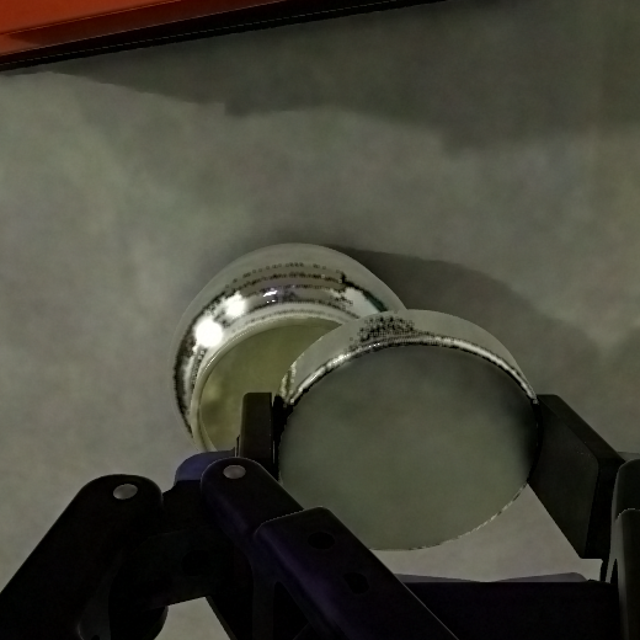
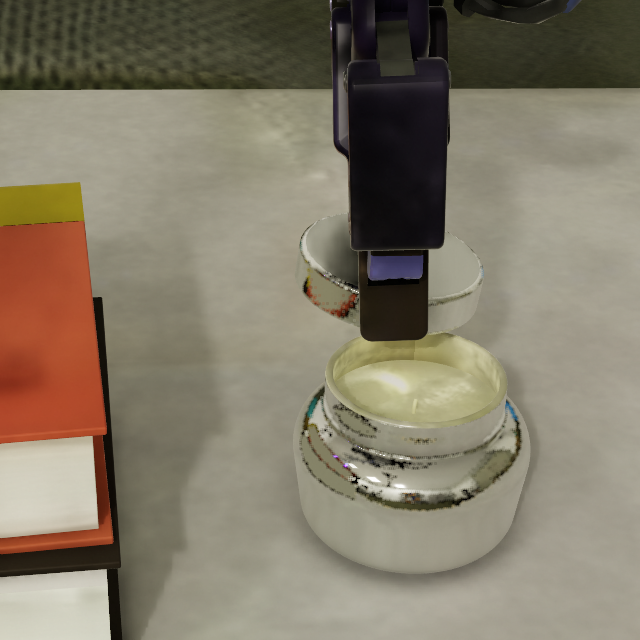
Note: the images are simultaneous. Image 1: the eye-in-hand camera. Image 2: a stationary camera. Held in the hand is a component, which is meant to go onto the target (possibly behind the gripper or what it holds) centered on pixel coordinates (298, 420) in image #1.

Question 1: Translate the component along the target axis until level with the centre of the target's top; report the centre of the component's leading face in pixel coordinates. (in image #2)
[383, 336]
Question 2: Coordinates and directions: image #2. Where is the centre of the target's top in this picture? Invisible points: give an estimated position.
[416, 373]
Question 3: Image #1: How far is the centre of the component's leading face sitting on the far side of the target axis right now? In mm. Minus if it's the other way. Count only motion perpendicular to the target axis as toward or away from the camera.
-4.9
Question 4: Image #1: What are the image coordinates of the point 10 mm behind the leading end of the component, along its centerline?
[405, 447]
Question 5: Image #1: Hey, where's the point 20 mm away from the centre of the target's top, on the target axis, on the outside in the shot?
[301, 458]
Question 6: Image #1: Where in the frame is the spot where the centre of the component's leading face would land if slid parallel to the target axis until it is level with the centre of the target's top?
[385, 387]
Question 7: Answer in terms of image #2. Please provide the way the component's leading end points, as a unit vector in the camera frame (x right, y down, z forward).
[-0.16, 0.85, 0.50]
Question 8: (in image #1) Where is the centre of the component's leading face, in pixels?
[397, 422]
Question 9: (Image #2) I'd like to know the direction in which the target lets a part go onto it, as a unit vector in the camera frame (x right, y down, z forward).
[-0.03, 0.86, 0.51]
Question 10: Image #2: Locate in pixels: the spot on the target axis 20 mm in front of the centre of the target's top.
[420, 322]
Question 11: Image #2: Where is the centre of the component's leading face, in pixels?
[385, 287]
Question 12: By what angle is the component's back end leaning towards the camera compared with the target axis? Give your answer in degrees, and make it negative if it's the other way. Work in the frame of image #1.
-7
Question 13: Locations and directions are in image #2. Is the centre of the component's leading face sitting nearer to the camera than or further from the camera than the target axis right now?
further
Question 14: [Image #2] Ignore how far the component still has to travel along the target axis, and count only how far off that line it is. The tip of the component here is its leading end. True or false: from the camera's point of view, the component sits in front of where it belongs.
False
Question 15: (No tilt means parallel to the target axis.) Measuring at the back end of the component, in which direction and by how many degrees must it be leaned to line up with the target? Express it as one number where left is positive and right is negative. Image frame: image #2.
+7°
